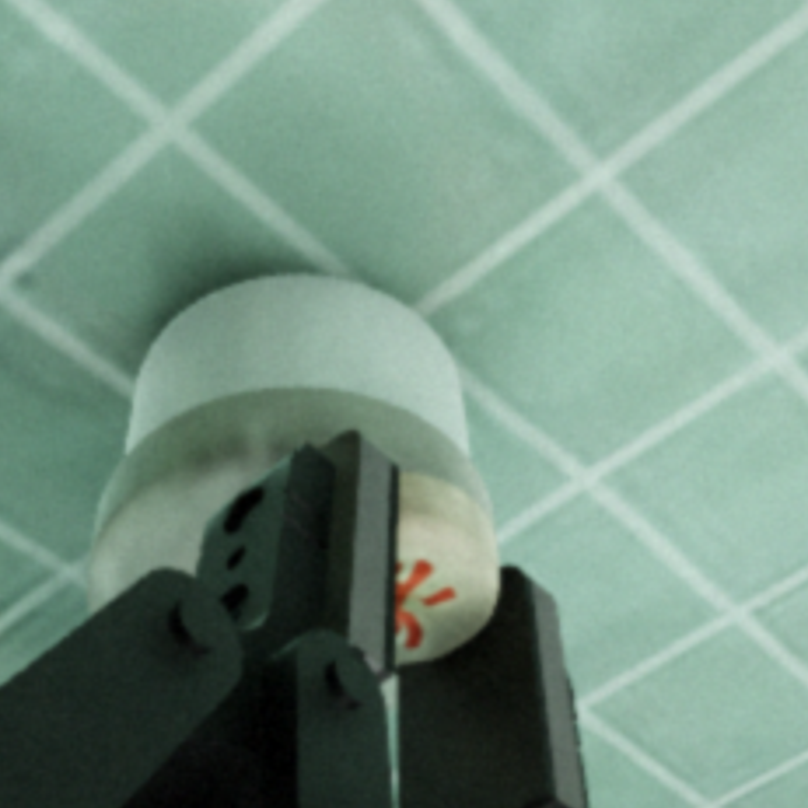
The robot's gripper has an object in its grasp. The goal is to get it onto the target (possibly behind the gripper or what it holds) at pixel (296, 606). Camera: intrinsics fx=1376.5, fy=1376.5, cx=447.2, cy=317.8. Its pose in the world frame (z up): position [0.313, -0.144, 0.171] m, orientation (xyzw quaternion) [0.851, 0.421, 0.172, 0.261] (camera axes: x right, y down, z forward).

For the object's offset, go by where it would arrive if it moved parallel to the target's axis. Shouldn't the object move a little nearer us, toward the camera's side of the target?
No
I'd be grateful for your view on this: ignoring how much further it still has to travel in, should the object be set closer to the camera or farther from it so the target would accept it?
farther
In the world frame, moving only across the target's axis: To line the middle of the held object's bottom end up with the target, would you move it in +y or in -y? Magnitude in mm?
18.9 mm -y
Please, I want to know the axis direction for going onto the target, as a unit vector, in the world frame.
[0.00, 0.00, -1.00]
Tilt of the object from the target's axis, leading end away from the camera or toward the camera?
away
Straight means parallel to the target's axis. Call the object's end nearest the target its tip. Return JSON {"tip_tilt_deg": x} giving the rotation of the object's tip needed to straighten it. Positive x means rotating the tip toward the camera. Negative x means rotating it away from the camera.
{"tip_tilt_deg": 3.2}
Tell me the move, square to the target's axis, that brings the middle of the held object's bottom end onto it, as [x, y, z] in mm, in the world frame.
[2.1, -18.9, 0.0]
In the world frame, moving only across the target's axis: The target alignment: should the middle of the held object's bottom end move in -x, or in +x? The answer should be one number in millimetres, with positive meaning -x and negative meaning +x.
-2.1
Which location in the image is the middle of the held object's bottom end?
(399, 542)
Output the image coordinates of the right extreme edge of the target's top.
(499, 598)
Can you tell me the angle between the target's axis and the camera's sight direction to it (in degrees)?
47.9
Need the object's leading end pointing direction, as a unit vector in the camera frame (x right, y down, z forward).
[-0.01, -0.54, 0.84]
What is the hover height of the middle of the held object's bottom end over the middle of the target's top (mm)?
1.7
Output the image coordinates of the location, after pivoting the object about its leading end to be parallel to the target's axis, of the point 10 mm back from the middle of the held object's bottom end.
(402, 600)
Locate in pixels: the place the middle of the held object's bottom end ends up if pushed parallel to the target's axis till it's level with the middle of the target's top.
(398, 532)
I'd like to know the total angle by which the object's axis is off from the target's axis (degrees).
4.8
